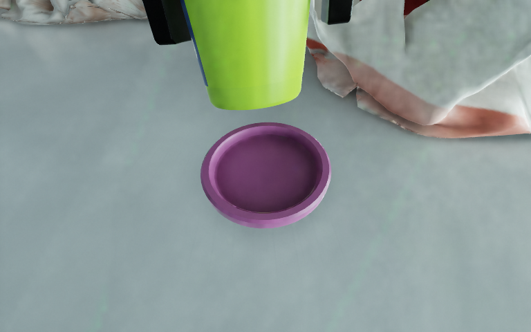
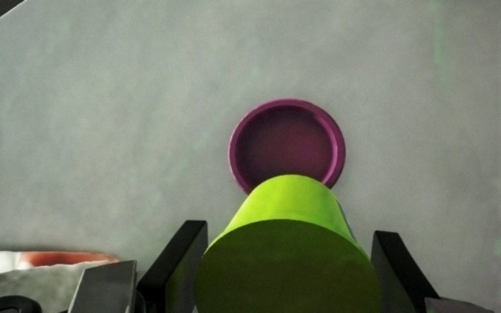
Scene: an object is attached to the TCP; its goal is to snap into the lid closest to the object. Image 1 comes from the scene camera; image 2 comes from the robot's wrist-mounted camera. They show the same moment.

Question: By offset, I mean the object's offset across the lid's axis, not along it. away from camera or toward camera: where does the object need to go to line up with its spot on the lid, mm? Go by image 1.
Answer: toward camera, 27 mm
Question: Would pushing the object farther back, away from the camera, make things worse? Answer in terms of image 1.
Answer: Yes
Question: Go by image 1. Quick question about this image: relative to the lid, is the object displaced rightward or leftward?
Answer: It's displaced leftward.
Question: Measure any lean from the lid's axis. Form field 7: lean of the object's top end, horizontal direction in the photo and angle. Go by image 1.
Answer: Left, 2°
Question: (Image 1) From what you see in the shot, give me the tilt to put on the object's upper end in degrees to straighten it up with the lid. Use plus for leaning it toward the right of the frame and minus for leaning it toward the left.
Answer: 2°
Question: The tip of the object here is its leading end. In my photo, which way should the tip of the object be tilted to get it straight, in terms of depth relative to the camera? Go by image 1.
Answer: Away from the camera
